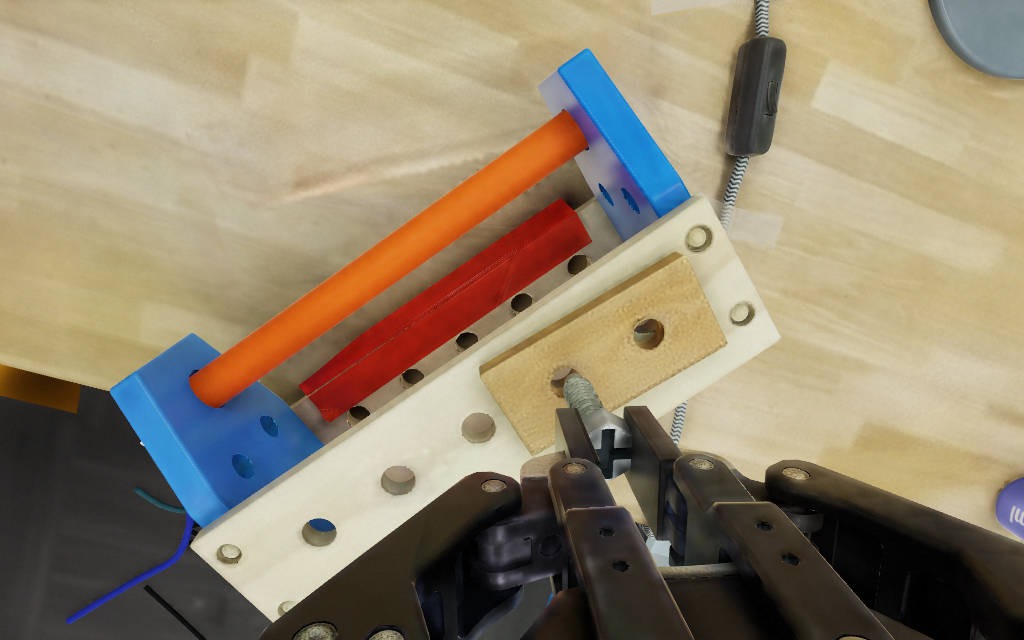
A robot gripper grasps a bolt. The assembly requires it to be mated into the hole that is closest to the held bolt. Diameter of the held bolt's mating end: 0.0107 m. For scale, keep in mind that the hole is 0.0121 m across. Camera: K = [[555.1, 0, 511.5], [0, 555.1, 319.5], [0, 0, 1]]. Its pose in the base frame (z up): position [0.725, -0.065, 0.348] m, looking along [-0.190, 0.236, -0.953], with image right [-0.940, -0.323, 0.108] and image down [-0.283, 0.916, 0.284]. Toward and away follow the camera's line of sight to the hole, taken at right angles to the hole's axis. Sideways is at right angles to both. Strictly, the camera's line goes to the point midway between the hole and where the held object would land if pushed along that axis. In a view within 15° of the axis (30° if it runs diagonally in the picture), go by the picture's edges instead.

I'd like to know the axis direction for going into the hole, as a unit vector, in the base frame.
[0.00, 0.00, -1.00]
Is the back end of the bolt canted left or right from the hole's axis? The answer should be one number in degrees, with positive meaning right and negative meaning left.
-2
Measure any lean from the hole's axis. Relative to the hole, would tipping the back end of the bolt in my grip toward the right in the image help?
Yes
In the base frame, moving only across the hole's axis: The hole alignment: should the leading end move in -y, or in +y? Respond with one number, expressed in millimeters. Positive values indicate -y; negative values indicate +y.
-3
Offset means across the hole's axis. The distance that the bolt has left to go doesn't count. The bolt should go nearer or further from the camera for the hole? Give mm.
Further, 2 mm.
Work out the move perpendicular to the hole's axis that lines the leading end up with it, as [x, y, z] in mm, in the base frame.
[0.5, 3.3, 0.0]
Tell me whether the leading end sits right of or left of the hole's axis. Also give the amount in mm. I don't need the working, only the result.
3 mm right
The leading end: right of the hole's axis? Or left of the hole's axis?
right
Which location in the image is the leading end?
[573, 381]
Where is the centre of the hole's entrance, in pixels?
[566, 383]
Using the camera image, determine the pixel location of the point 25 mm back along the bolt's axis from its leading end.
[587, 412]
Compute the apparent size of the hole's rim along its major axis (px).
32
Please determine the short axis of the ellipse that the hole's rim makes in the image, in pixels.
29
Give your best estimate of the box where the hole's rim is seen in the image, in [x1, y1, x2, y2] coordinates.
[551, 368, 582, 397]
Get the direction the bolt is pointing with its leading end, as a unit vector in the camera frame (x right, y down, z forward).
[-0.08, -0.30, 0.95]
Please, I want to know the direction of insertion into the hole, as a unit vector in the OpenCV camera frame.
[-0.11, -0.28, 0.95]
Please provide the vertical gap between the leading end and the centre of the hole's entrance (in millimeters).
5
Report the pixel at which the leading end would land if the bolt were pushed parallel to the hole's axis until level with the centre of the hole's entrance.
[570, 375]
